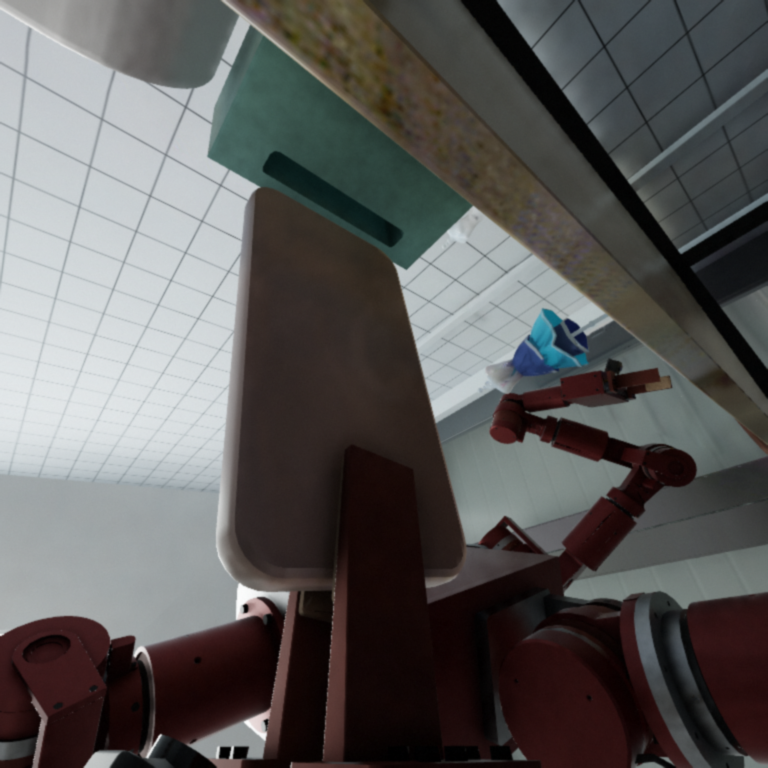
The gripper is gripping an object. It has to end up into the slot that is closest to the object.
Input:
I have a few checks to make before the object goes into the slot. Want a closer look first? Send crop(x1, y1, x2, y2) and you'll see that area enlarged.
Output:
crop(10, 40, 450, 480)
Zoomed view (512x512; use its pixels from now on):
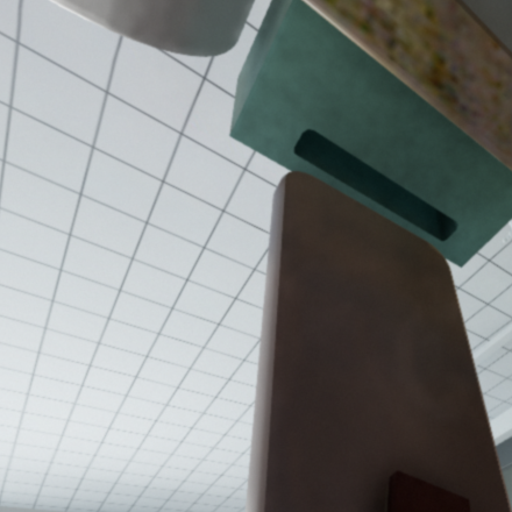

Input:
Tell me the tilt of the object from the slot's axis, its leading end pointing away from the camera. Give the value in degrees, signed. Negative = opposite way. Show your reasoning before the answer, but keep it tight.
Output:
If it were straight, the object would be seen about 38° from end-on
It's seen about 34° from end-on
Its back end leans 38 - 34 = 4° closer to the camera, so its leading end points farther from the camera
Answer: 4

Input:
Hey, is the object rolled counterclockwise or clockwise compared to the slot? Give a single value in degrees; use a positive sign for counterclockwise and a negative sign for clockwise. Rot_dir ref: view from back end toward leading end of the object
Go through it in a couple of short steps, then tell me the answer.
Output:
Across its leading end, its midline runs from [296, 179] to [428, 252]
Matched to the slot, that would run from [297, 177] to [427, 254]
So it's rolled about 1° counterclockwise
Answer: 1

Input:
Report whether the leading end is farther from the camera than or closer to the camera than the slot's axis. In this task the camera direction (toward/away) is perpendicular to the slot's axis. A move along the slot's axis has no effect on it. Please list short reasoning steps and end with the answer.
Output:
Leading end at [368, 219], slot at [384, 192]
Gap along the axis ≈ 14.2 mm
Pushed straight in, it lands at [366, 198]
Its miss has a component of 4.9 px farther from the camera
Scale that way ≈ 2.02 px/mm
Offset = 4.9 / 2.02 = 2.4 mm
Answer: farther

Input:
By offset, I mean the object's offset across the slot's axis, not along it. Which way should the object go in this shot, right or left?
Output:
It should go right.
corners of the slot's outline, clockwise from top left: [306, 125], [461, 224], [444, 242], [291, 152]
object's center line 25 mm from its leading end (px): [372, 256]
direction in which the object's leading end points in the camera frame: [-0.15, -0.81, 0.57]
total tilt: 4°
